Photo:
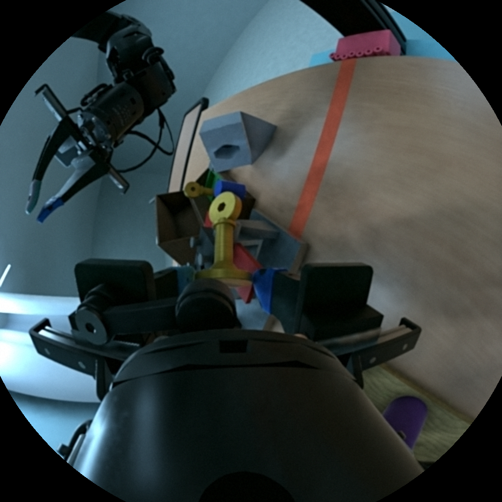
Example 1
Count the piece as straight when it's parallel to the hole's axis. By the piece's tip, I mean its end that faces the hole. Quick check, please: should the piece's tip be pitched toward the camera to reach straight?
No
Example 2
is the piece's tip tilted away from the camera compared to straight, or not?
no
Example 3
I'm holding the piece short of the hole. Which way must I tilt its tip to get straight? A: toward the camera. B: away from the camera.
B
